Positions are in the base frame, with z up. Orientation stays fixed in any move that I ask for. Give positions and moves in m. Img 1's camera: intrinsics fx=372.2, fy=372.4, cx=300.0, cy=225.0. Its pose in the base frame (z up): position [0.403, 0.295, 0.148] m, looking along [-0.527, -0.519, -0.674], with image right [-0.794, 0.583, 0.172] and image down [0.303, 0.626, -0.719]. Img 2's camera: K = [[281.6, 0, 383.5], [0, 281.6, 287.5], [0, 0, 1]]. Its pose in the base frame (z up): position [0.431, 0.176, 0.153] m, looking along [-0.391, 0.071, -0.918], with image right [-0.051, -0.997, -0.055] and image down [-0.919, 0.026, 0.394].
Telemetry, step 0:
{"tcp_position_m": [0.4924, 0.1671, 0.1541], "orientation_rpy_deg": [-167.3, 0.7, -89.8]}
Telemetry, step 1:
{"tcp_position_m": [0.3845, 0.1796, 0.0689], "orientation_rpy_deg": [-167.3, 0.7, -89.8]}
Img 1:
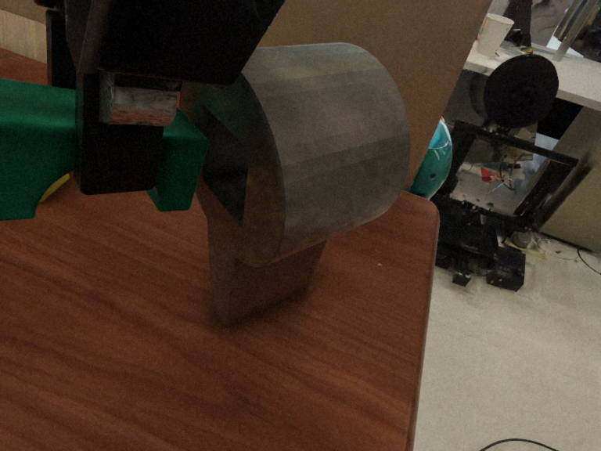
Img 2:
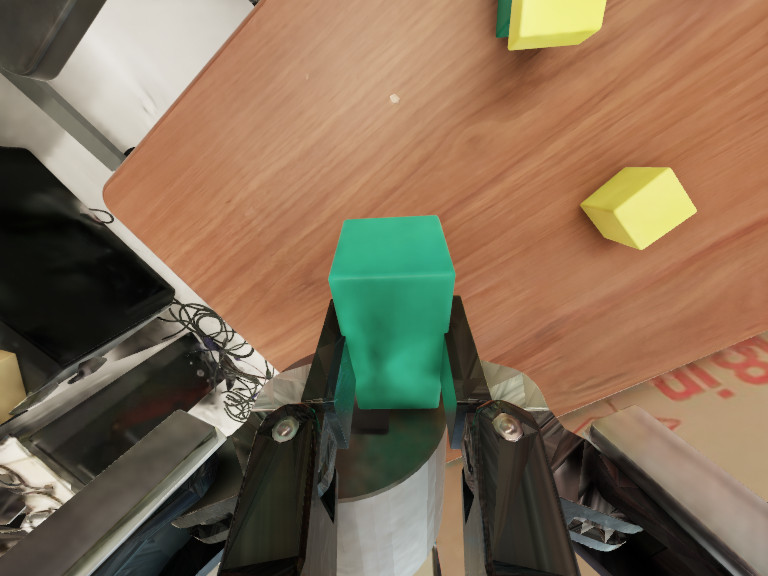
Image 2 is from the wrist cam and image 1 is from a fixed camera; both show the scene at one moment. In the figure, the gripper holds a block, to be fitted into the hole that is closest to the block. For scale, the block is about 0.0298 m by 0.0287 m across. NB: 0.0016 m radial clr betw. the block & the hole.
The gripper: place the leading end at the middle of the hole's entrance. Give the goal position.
[0.3781, 0.1984, 0.0750]
